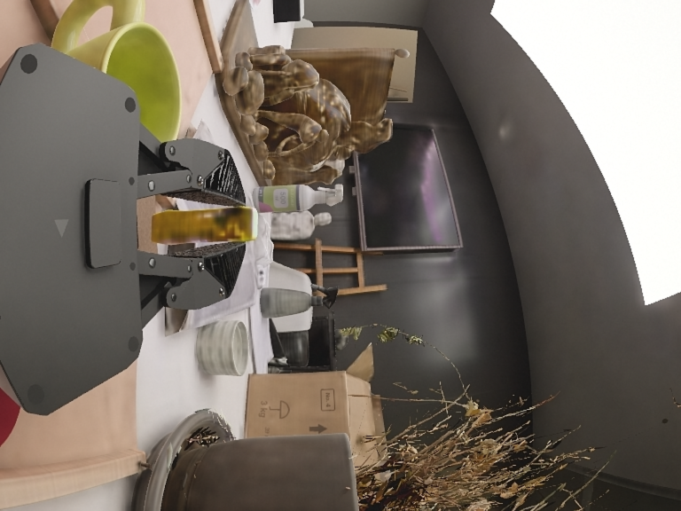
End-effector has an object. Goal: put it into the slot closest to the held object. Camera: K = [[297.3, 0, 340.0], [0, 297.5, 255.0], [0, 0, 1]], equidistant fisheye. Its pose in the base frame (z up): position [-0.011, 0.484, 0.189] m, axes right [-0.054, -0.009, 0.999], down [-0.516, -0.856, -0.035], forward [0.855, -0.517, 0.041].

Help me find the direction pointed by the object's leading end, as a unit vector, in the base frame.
[0.18, -0.07, -0.98]

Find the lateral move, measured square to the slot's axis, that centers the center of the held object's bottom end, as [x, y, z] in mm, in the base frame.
[-1.7, 0.1, 0.0]

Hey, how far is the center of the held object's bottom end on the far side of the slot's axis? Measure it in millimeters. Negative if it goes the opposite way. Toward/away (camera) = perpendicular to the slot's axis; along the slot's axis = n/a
+1.6

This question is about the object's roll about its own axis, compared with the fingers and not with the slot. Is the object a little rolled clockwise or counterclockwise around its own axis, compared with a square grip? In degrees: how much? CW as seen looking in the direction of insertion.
Clockwise, 5°

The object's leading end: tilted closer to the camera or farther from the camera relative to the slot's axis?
Farther

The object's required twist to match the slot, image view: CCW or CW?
CCW

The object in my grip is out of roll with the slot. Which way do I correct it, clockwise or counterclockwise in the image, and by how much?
Counterclockwise, by 6°.

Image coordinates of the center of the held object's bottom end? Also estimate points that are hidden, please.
(154,228)

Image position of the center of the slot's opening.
(133,231)

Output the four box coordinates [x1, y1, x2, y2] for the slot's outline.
[127, 212, 139, 251]

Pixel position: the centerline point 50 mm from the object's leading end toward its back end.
(202,225)

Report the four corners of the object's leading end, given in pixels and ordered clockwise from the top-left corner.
(150,214), (158,215), (157,242), (150,242)

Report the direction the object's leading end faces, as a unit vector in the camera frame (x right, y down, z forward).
[-0.99, 0.00, 0.14]

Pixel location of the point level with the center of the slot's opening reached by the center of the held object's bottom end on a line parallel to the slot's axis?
(134,230)

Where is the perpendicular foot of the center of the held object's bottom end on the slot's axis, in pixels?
(153,229)
